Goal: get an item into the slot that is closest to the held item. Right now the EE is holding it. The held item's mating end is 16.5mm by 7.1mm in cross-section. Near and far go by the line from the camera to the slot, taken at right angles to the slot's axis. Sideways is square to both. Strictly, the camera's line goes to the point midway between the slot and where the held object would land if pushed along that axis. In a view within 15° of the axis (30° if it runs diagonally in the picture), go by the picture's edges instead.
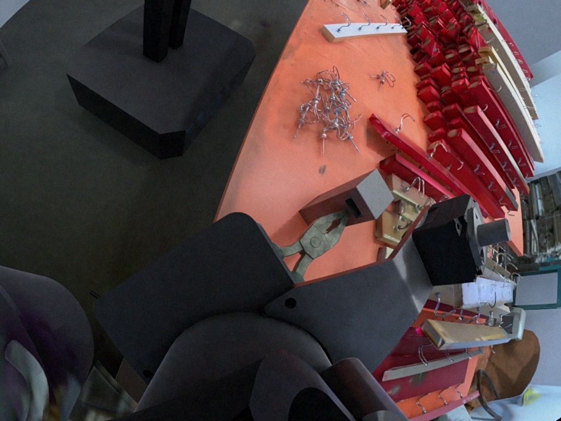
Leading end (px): (345,213)
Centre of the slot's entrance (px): (353,208)
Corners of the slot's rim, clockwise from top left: (344,200), (351,197), (363,216), (355,218)
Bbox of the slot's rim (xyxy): [344, 197, 363, 218]
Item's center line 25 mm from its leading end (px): (327,229)
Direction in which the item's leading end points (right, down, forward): [0.72, -0.52, 0.45]
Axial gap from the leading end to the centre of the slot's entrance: 0.7 mm
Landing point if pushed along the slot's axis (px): (345,213)
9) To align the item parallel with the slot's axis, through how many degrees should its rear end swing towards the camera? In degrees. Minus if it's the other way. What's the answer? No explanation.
-1
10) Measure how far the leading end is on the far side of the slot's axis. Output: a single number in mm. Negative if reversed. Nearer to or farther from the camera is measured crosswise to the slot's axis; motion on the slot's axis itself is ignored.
+12.4
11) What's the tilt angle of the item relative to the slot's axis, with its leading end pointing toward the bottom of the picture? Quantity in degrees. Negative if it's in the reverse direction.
0
